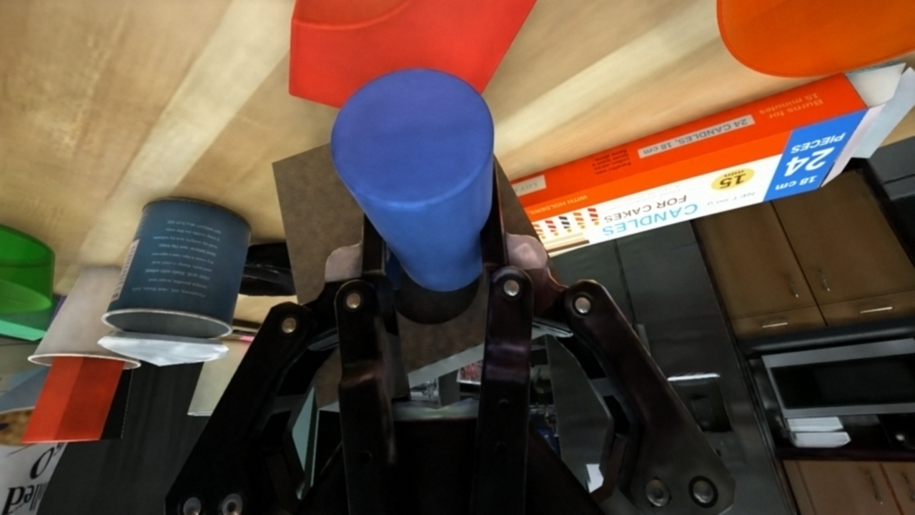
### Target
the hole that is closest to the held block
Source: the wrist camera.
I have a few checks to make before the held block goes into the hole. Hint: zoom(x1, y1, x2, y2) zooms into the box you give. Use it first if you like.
zoom(240, 80, 620, 460)
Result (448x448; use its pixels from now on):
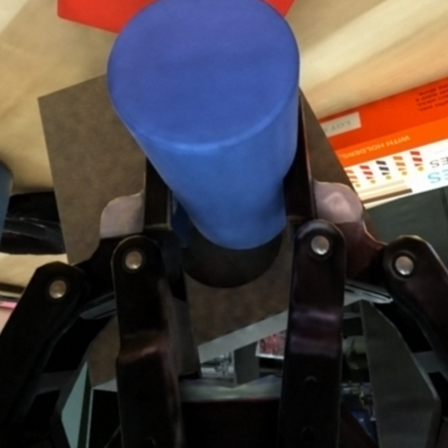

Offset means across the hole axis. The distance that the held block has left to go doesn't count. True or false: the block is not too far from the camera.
False

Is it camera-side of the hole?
No.

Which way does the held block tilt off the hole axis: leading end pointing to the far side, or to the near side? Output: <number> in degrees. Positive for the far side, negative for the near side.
+6.5

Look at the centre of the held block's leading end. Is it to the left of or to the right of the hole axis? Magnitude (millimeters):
9.1 mm right

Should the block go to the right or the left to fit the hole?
It should go to the left.
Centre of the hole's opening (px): (226, 233)
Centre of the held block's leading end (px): (241, 198)
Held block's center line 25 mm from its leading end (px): (233, 169)
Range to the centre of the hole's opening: 16.0 cm
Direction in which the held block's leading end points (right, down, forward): [0.07, 0.32, 0.95]
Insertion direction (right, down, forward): [0.10, 0.42, 0.90]
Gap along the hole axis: 7.6 mm
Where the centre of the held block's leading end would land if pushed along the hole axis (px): (243, 207)
